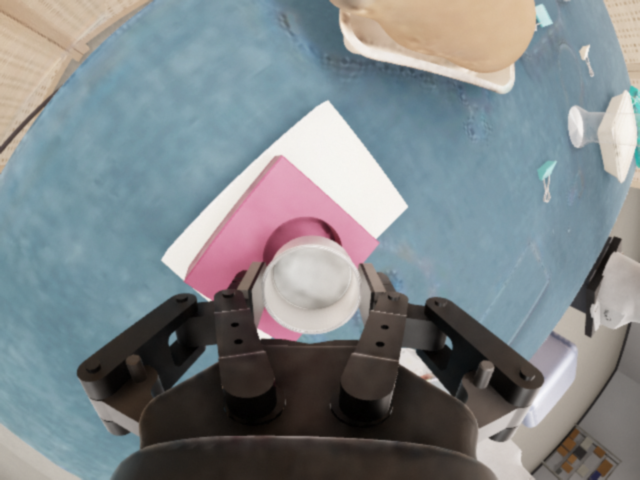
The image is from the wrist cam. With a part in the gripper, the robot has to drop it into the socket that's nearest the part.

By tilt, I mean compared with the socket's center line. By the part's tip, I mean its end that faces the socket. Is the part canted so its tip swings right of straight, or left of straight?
Right

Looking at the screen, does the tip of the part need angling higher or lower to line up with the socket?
Lower

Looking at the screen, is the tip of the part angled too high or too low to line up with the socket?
Too high

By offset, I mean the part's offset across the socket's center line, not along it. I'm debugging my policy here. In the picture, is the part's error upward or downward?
Downward

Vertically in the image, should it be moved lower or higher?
Higher
